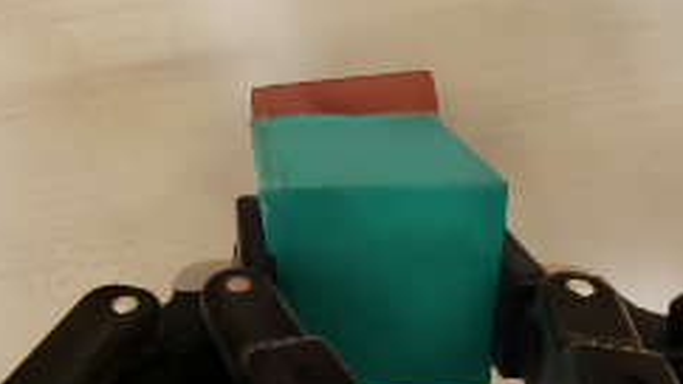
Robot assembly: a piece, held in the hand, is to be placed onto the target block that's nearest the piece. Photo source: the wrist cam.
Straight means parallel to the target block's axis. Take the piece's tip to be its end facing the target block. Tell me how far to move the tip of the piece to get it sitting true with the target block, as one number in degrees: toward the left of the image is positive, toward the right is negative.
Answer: -6°
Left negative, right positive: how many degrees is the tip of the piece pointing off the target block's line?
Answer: -6°
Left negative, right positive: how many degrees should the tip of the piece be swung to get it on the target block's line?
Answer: 6°
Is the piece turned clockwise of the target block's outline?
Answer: Yes.
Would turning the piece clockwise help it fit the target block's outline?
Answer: No.
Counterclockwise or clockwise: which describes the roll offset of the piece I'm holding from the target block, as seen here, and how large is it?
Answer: Clockwise, 5°.
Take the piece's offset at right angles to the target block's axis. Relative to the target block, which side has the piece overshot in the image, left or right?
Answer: Left
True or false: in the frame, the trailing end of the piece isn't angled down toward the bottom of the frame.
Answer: False
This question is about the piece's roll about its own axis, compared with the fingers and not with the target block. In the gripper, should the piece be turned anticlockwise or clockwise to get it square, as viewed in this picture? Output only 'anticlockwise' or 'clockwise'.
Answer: clockwise
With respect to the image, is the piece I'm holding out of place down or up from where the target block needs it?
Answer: down
